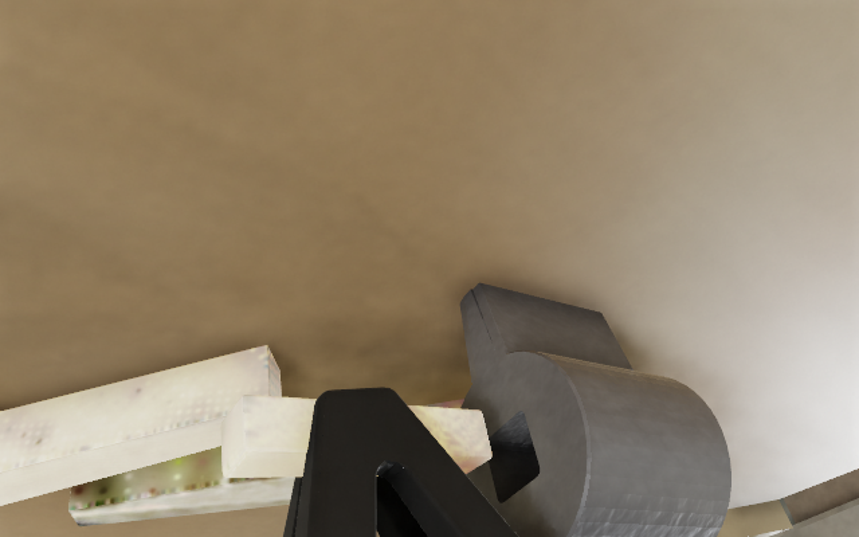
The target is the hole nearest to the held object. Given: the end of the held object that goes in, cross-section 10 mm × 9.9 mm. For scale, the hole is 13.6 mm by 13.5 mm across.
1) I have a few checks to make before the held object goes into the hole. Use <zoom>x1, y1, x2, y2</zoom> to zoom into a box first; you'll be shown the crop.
<zoom>370, 307, 600, 537</zoom>
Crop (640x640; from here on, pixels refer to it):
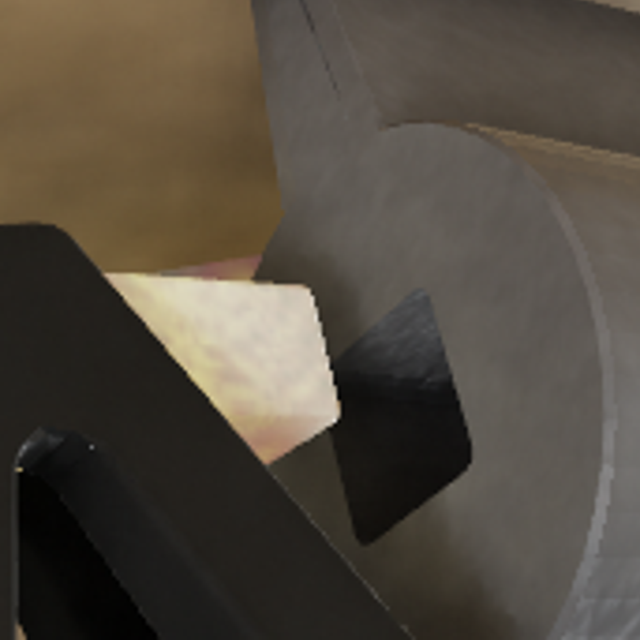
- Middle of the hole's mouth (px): [392, 416]
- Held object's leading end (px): [297, 376]
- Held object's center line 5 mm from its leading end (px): [235, 374]
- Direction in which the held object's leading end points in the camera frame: [0.86, 0.14, 0.49]
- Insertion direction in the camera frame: [0.84, 0.21, 0.51]
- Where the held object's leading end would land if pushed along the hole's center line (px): [378, 385]
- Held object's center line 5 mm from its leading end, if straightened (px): [237, 369]
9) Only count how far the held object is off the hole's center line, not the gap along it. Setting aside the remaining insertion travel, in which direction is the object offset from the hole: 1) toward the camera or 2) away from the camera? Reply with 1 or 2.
2
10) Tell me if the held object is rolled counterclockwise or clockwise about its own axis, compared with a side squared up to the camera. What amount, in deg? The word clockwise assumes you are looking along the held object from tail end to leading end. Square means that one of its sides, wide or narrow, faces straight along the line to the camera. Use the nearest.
24 degrees counterclockwise
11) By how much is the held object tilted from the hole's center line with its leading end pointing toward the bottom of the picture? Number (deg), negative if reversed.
-4
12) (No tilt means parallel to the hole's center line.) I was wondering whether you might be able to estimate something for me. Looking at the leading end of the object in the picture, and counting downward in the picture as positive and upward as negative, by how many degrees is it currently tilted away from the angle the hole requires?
-4°
